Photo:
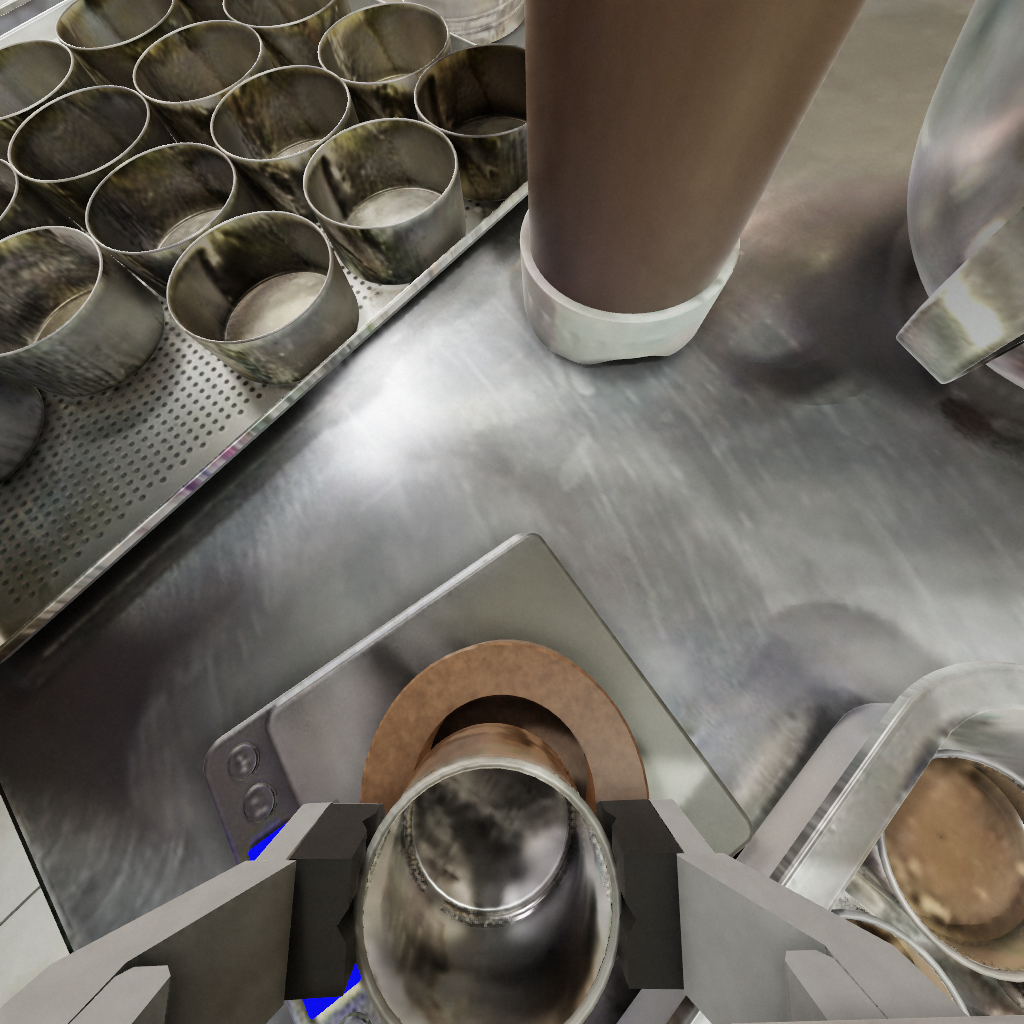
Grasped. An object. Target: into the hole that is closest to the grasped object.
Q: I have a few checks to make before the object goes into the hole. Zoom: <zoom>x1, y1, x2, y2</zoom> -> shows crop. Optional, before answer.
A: <zoom>240, 634, 630, 1024</zoom>
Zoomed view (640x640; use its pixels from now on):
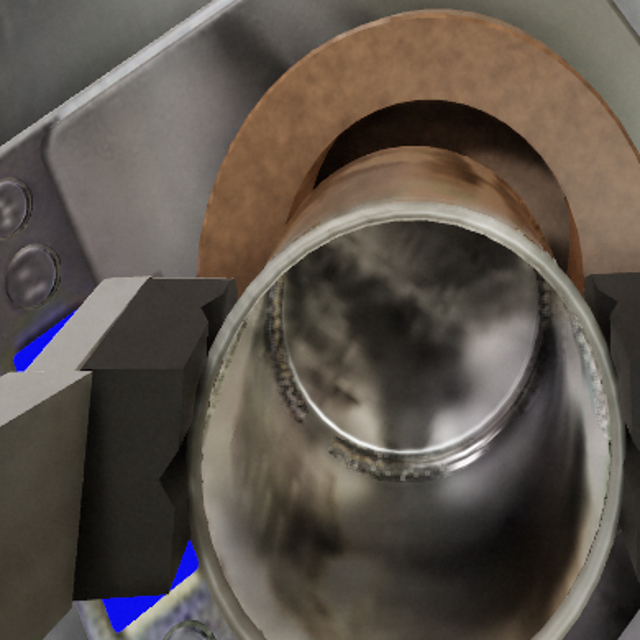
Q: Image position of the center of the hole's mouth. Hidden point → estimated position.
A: [429, 266]
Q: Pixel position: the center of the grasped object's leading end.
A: [411, 298]
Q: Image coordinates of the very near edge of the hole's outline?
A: [463, 103]
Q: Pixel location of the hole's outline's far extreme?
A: [390, 451]
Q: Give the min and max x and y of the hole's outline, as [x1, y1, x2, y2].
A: [280, 99, 583, 457]
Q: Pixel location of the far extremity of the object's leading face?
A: [375, 465]
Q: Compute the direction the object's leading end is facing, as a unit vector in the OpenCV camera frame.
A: [-0.04, 0.18, 0.98]
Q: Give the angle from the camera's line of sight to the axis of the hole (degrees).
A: 20.9°
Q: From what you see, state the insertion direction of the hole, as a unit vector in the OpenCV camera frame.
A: [0.06, 0.28, 0.96]
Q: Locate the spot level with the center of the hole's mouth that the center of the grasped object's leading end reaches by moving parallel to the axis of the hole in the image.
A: [414, 286]
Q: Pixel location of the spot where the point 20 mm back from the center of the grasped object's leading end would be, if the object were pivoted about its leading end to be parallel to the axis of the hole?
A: [390, 392]
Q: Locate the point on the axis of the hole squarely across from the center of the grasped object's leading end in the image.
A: [427, 277]
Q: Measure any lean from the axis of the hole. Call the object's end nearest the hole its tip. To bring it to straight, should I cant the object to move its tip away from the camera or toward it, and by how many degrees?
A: Tip away from the camera, 4.7°
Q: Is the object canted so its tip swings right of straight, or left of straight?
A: Left
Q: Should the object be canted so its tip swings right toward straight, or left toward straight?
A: Right
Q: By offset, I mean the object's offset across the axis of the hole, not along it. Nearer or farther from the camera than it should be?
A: farther
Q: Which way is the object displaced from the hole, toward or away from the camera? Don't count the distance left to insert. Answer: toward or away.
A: away
